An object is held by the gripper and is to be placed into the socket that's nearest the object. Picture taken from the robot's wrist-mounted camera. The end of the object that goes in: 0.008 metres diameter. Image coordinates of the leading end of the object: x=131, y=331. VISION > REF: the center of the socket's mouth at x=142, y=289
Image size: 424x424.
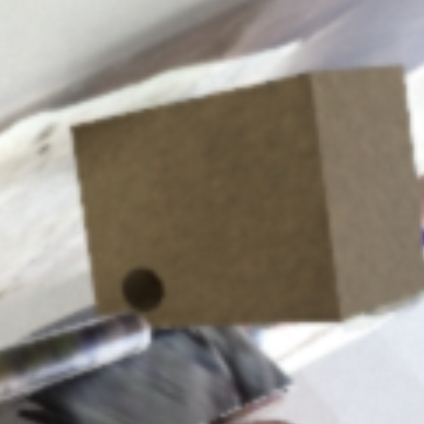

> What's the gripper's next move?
Swing the object's tail end 5° away from the viewer, pivoting on its leading end. Shift the object 6.9 mm toward the top of the picture and 4.7 mm away from the viewer. Then push it straight in.
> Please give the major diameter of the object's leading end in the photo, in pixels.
45
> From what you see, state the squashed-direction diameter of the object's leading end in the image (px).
40
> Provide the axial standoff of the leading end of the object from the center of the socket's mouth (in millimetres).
14.8
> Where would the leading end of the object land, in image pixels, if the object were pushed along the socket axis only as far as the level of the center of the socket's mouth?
x=176, y=317
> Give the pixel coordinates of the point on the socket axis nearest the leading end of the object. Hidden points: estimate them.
x=98, y=302
